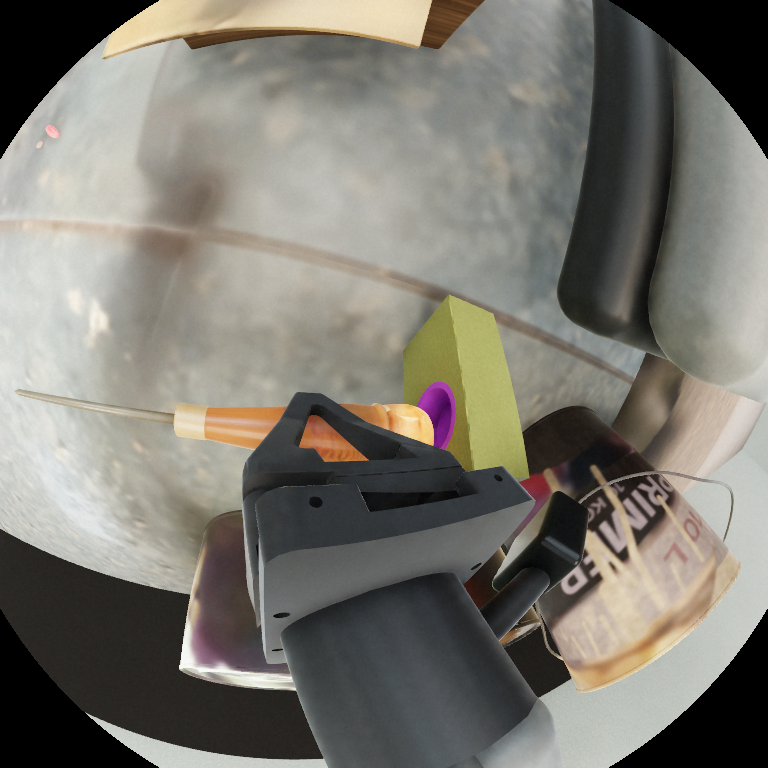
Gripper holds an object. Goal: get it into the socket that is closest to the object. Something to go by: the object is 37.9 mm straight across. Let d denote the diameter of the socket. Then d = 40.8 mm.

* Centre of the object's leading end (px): (420, 439)
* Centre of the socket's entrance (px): (431, 421)
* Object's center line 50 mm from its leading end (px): (332, 434)
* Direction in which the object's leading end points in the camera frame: [0.92, 0.11, 0.37]
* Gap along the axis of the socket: 0.0072 m
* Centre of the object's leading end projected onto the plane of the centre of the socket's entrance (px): (431, 441)
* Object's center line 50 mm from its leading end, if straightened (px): (334, 423)

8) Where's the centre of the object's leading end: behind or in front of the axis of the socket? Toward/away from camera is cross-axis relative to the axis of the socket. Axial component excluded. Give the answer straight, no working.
In front

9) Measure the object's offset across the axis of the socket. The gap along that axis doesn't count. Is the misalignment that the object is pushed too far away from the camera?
No

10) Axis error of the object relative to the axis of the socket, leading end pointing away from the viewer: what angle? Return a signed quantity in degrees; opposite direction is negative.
+1

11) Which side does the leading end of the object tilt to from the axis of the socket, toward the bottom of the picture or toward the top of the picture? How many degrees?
Up, 7 degrees

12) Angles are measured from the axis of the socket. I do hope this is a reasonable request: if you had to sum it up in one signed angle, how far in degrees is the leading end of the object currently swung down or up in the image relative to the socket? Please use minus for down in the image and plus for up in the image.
+7°
